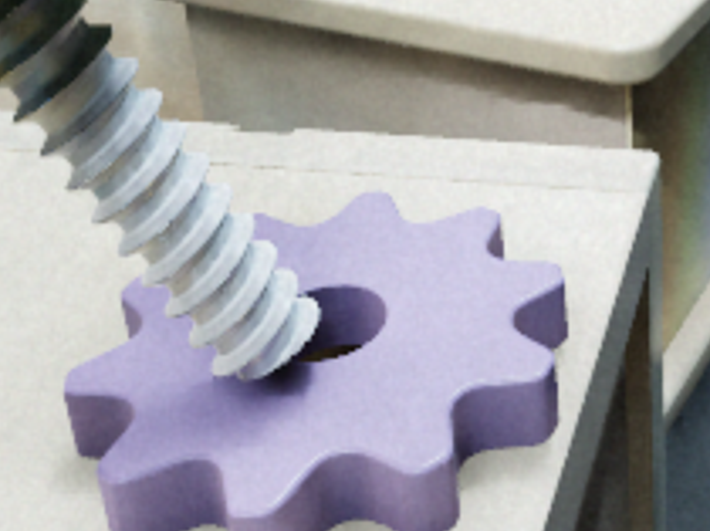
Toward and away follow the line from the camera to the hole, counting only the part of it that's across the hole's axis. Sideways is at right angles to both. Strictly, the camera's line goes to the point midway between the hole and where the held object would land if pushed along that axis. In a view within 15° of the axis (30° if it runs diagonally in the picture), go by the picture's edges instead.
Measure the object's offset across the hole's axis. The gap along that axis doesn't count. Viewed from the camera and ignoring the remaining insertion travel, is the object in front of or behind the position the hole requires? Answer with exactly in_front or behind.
in_front
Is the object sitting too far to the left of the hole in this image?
Yes
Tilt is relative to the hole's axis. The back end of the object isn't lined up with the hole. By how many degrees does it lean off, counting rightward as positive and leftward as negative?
-24°
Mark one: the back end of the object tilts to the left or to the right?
left
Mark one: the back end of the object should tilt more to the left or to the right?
right
